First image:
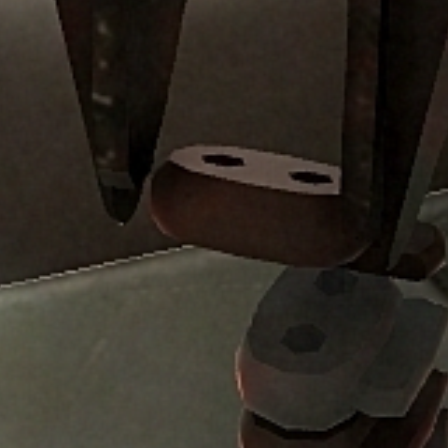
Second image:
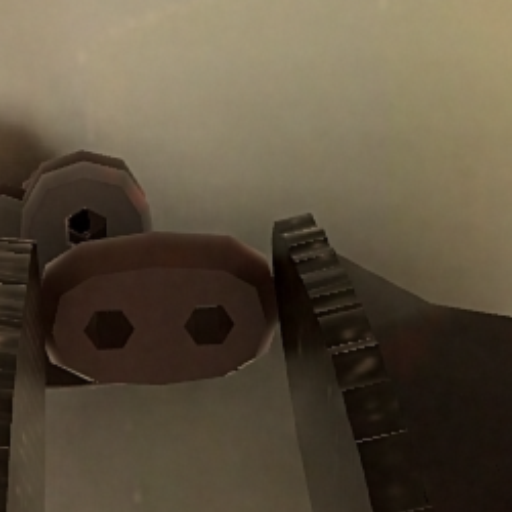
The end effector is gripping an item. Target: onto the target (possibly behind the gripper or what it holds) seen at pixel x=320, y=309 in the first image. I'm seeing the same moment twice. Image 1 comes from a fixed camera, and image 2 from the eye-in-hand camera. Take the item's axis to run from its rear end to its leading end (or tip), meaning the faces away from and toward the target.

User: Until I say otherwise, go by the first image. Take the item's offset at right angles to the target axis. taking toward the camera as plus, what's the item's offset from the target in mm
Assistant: -4 mm
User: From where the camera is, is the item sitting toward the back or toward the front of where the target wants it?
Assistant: back
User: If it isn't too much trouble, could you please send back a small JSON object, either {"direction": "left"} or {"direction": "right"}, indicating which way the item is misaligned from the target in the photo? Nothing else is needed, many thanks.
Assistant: {"direction": "left"}
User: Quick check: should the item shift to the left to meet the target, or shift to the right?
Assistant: It should shift to the right.
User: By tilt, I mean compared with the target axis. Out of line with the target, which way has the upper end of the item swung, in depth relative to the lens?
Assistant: Away from the lens
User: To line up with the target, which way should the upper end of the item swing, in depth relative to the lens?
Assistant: Toward the lens
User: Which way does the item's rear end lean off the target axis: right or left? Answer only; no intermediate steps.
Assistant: Right
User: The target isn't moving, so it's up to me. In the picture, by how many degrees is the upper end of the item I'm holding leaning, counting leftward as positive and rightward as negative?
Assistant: -9°
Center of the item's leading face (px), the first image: (259, 241)
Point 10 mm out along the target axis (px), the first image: (316, 228)
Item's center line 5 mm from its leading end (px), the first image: (264, 191)
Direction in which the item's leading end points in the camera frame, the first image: [-0.11, 0.95, 0.31]
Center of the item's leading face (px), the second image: (156, 290)
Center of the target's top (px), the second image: (87, 277)
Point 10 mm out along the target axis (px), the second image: (85, 283)
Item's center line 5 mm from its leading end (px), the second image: (158, 316)
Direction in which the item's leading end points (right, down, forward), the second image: [-0.02, -0.56, 0.83]
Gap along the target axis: 6 mm
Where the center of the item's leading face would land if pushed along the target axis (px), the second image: (154, 286)
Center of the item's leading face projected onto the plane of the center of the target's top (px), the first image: (262, 288)
